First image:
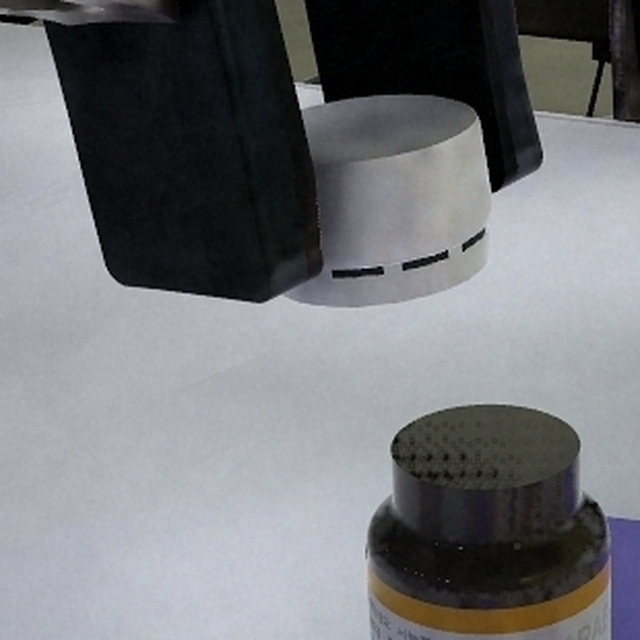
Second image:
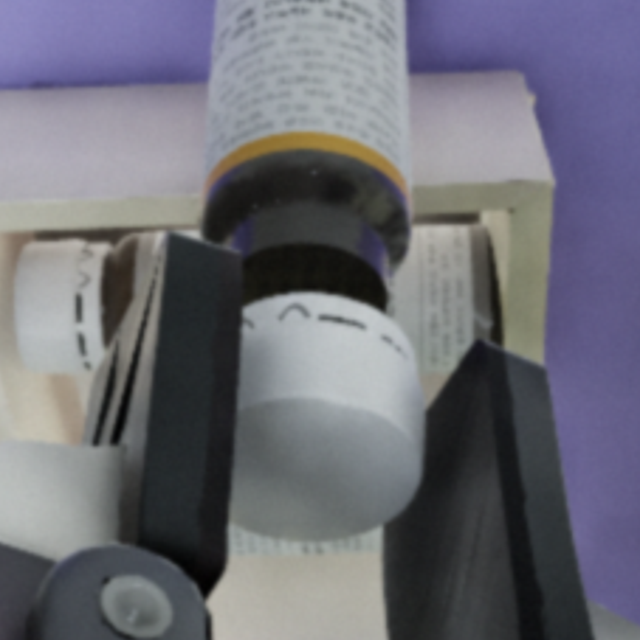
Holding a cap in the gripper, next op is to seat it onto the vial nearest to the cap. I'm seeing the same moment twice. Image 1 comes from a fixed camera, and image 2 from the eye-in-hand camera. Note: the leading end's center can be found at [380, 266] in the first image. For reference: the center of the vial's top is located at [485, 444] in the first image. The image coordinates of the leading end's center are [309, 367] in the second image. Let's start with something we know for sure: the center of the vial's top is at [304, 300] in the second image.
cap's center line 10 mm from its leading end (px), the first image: [366, 163]
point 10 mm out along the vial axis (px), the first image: [482, 348]
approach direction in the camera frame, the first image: [0.04, 0.90, 0.44]
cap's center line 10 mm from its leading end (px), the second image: [307, 446]
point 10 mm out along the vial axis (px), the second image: [302, 371]
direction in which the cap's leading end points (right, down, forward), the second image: [0.00, -0.72, 0.70]
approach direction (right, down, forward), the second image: [-0.01, -0.76, 0.64]
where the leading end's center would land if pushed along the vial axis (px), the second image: [311, 238]
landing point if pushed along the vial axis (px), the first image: [390, 433]

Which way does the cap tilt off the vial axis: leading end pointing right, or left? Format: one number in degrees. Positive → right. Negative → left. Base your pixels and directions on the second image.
0

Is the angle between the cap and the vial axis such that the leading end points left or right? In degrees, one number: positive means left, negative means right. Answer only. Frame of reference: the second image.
0

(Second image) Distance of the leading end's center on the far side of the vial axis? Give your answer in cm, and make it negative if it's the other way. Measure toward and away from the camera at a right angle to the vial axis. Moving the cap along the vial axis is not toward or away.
-0.97

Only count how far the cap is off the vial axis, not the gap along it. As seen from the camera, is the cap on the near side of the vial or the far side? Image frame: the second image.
near

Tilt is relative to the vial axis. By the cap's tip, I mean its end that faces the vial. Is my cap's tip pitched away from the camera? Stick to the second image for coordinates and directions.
Yes.

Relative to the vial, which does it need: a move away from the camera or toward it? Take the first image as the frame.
toward

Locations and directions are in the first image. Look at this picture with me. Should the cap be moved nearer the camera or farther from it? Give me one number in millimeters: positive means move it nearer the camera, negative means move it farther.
+3.5 mm

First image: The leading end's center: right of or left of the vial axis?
left

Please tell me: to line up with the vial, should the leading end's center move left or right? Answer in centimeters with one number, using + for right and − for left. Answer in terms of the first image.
0.91
